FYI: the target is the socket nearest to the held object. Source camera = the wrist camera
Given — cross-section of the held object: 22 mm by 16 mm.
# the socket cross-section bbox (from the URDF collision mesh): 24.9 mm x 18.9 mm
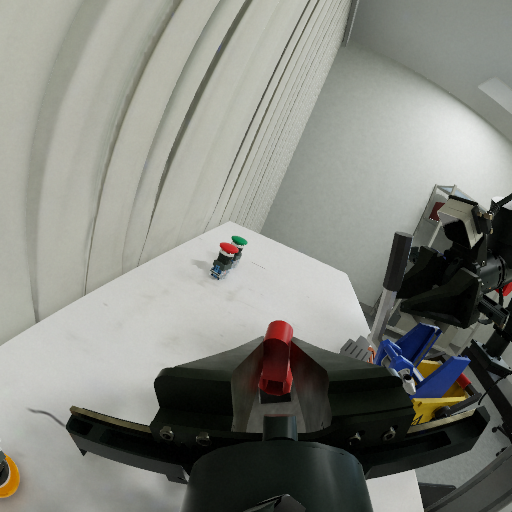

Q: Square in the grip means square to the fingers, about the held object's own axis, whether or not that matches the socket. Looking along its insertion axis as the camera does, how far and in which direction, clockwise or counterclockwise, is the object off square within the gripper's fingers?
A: It's 11° clockwise off square in the fingers.
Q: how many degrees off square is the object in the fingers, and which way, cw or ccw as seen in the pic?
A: 11° cw
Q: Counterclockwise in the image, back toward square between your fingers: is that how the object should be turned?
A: Yes
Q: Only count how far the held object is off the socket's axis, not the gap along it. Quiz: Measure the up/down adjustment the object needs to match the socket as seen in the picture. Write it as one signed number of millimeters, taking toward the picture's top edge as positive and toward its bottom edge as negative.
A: -2.0 mm
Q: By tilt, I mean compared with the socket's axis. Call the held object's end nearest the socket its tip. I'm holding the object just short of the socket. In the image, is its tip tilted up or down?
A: Down
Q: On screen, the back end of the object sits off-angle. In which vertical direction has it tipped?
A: Up
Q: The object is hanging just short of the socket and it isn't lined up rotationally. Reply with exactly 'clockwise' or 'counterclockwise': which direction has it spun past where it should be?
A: clockwise
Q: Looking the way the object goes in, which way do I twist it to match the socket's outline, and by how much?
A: Counterclockwise, 16°
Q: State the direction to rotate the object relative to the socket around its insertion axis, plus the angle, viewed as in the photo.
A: counterclockwise, 16°
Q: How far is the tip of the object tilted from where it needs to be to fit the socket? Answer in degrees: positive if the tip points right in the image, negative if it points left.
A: -2°
